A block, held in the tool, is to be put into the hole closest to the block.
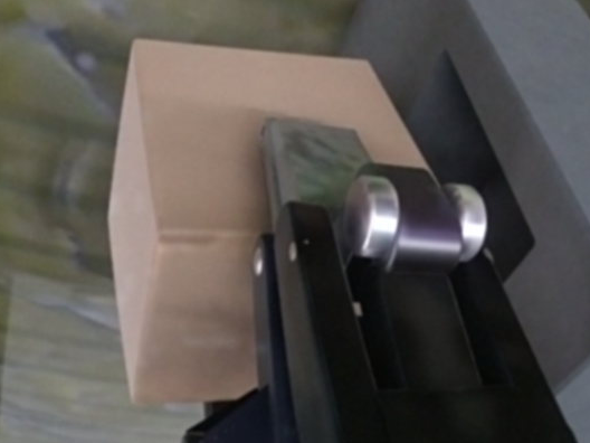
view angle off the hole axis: 61.3 degrees
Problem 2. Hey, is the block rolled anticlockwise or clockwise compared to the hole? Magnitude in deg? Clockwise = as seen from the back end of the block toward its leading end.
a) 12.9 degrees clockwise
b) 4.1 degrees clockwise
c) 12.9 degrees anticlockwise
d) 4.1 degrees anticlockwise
d
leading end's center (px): [370, 224]
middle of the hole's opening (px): [424, 225]
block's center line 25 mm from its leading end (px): [276, 225]
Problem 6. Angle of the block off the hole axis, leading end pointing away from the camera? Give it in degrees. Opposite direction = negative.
+2.4
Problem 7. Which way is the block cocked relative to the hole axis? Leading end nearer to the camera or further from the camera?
further
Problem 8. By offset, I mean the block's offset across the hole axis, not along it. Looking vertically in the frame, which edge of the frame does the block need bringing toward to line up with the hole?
The top edge
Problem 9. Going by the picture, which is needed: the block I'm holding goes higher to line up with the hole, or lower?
higher
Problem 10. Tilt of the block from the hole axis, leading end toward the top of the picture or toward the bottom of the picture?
up
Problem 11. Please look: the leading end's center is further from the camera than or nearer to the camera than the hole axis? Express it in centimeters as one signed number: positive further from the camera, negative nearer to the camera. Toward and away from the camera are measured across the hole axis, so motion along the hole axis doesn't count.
+1.5
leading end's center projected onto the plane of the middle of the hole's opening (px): [395, 226]
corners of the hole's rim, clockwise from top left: [445, 46], [536, 243], [402, 399], [353, 212]
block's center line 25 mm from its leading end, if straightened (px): [275, 213]
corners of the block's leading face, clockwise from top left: [368, 58], [466, 226], [373, 386], [307, 220]
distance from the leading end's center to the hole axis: 1.5 cm
